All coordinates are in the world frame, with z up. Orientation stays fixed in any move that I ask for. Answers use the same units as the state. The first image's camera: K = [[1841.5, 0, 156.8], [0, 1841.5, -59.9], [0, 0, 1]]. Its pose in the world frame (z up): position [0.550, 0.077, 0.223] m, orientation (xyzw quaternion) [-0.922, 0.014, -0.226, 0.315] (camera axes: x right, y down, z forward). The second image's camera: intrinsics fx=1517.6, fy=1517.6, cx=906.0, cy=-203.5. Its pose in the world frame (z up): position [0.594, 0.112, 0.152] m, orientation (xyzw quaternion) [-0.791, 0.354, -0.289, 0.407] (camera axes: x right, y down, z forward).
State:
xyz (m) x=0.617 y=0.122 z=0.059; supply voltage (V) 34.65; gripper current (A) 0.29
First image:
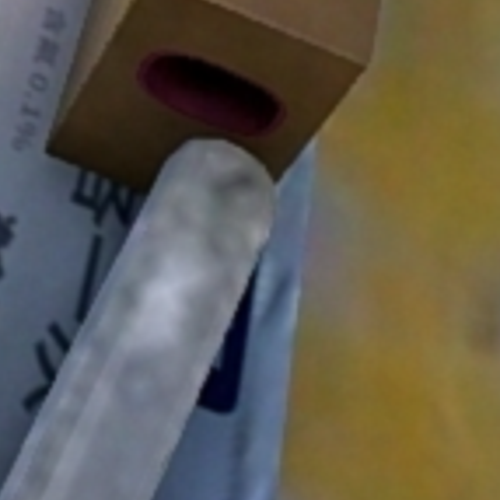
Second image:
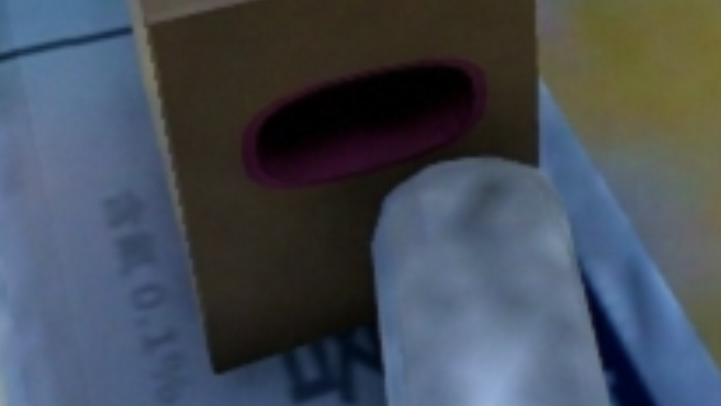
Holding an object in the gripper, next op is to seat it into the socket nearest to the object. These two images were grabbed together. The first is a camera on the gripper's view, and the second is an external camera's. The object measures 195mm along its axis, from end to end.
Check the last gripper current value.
0.29 A
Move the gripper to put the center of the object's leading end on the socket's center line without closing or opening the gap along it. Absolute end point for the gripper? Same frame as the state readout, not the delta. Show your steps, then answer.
Now at x=0.617 y=0.122 z=0.059
Move by x=-0.006 y=0.003 z=0.005
x: 0.617 - 0.006 = 0.611
y: 0.122 + 0.003 = 0.125
z: 0.059 + 0.005 = 0.064
Final answer: x=0.611 y=0.125 z=0.064
